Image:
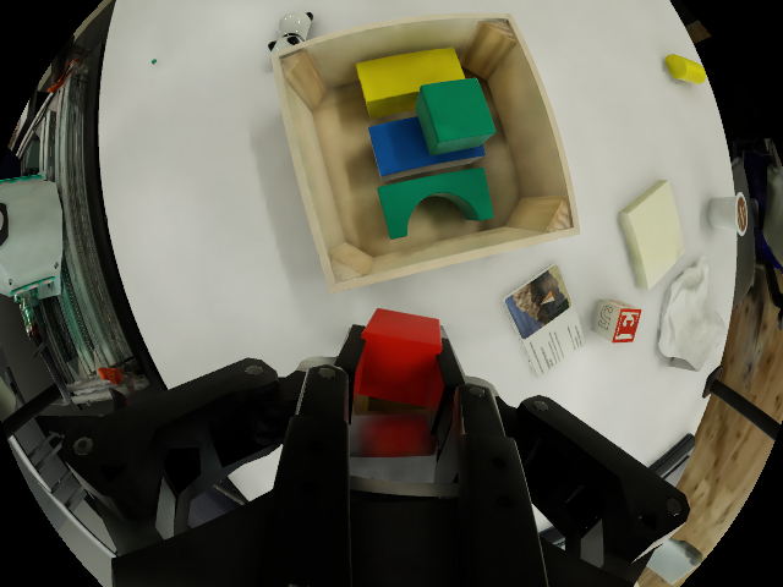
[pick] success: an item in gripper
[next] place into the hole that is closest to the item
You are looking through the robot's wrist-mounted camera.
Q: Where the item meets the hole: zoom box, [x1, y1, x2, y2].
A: [290, 270, 460, 440]
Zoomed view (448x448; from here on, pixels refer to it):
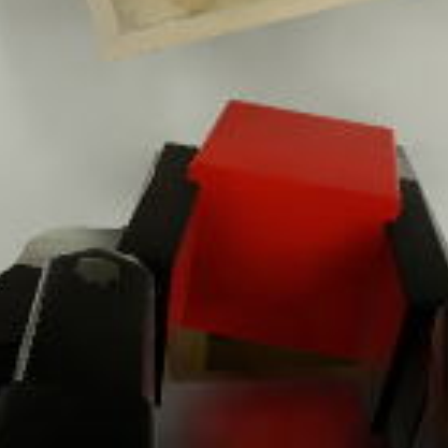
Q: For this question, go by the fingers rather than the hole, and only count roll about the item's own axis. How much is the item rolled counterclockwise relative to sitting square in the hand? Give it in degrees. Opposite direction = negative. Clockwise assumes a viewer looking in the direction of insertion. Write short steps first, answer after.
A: Across its leading end, its midline runs from (192, 278) to (362, 310)
Square in the fingers, that would run from (190, 282) to (362, 305)
So it's rolled about 6° clockwise
=> -6
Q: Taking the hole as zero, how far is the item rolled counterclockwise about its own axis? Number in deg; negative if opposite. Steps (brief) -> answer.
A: Across its leading end, its midline runs from (192, 278) to (362, 310)
Matched to the hole, that would run from (190, 283) to (361, 304)
So it's rolled about 7° clockwise
=> -7
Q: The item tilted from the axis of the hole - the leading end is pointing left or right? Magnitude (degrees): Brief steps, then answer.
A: Leading end at (276, 295)
20 mm back along its center line: (296, 190)
If it were straight, that would be at (274, 189)
The difference has a component of 22.1 px right
At about 6.33 px/mm, that's 22.1 / 6.33 = 3.5 mm
Its rear end leans asin(3.5 / 20) = 10° that way, so its leading end points left
=> 10° left
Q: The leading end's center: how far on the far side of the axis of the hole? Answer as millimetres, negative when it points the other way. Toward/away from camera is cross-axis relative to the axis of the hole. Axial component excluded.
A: -2.2
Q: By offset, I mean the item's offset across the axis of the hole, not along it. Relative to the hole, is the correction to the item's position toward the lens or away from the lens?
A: Away from the lens
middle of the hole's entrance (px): (282, 313)
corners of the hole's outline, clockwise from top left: (202, 269), (359, 265), (381, 365), (187, 370)
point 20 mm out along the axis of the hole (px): (280, 213)
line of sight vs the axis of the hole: 56°
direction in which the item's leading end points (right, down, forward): [-0.15, 0.95, 0.26]
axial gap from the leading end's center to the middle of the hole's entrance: 5.4 mm
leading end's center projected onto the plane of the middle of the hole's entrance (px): (277, 321)
